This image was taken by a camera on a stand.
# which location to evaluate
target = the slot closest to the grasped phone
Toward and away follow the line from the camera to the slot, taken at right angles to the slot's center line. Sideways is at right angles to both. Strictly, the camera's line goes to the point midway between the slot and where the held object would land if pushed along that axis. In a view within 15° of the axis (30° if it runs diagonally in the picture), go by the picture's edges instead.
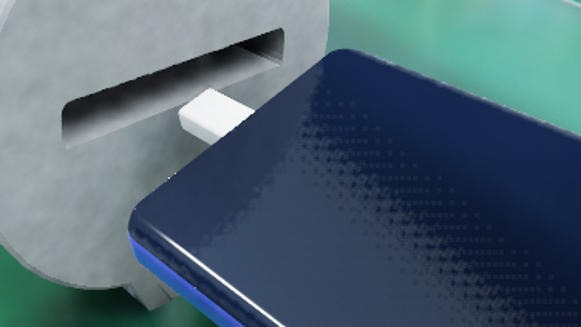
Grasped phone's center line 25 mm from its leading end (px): (270, 148)
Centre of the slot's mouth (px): (186, 81)
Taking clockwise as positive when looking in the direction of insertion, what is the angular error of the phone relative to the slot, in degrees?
-15°
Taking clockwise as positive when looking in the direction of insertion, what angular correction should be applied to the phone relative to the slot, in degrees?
15°
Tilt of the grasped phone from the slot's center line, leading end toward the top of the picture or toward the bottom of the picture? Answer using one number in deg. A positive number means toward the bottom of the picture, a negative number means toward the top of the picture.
1
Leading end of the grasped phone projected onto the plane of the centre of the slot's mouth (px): (182, 100)
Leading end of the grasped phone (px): (195, 107)
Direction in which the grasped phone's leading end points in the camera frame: [-0.71, -0.26, 0.66]
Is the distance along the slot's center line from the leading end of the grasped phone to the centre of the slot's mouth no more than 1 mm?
No
